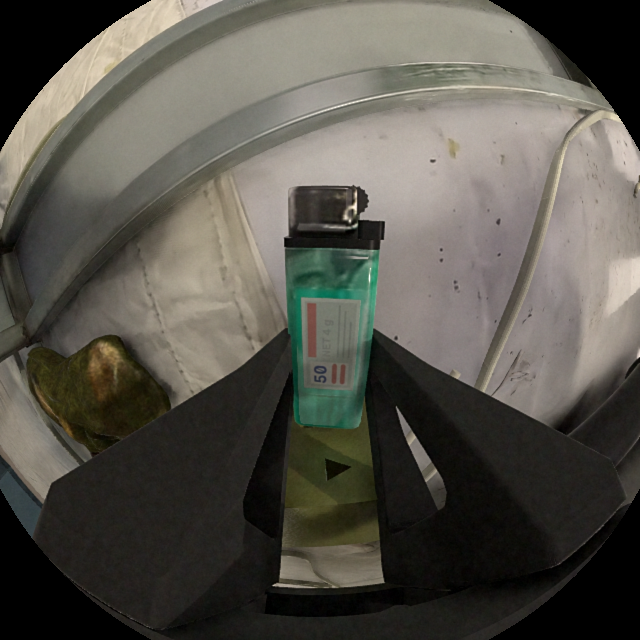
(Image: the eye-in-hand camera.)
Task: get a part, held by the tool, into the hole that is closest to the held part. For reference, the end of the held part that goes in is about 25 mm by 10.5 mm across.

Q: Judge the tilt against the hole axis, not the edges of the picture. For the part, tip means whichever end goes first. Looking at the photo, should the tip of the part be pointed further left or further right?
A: It should be pointed further right.
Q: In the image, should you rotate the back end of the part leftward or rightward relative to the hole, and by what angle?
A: Leftward, 4°
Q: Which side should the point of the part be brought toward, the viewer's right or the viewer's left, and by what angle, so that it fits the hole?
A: The viewer's right, 4°
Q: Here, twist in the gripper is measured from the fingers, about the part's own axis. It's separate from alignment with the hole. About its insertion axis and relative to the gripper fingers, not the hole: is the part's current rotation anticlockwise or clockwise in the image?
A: clockwise
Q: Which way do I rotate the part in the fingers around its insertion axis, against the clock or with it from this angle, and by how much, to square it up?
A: Against the clock, 7°
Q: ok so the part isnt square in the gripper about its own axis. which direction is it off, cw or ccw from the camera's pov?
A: cw
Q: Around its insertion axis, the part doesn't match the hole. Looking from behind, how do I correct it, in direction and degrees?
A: Counter-clockwise by 8°
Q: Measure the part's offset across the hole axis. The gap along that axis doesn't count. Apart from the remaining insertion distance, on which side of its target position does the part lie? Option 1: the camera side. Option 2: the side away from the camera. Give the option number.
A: 1
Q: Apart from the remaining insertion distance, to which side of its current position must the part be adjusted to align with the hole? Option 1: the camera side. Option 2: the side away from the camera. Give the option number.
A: 2
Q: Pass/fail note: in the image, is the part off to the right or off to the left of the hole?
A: Off to the left
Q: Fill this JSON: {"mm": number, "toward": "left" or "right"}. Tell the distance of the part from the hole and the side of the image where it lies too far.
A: {"mm": 0.8, "toward": "left"}
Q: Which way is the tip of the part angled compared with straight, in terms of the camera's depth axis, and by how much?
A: Away from the camera, 6°
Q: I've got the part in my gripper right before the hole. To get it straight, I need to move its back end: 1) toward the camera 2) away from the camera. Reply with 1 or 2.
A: 2
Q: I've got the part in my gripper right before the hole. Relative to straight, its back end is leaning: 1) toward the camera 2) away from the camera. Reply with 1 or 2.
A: 1
